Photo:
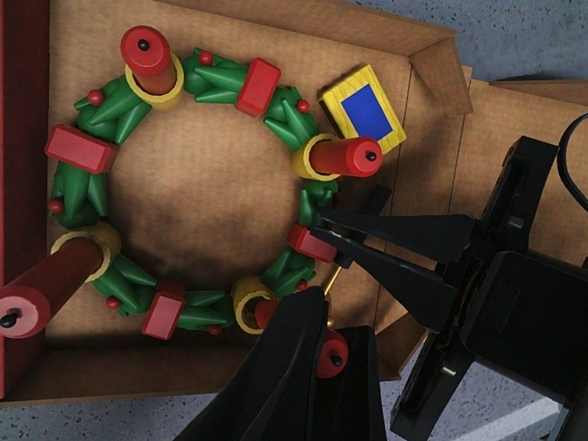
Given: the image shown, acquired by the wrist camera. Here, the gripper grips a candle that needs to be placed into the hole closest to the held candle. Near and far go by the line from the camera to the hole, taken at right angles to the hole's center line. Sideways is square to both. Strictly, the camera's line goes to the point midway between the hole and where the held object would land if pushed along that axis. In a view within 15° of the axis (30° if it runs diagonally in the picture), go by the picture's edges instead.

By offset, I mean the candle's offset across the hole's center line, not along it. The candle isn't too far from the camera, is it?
No, it isn't.
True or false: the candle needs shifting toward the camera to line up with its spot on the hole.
False
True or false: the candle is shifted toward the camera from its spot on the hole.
True
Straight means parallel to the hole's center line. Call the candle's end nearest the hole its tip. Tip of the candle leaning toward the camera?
No
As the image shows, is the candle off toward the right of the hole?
Yes
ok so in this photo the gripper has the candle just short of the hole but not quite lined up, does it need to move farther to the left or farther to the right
farther to the left
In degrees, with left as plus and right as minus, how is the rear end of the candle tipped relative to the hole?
-11°
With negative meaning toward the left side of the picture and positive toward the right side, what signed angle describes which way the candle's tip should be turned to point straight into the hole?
+11°
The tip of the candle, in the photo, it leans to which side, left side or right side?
left
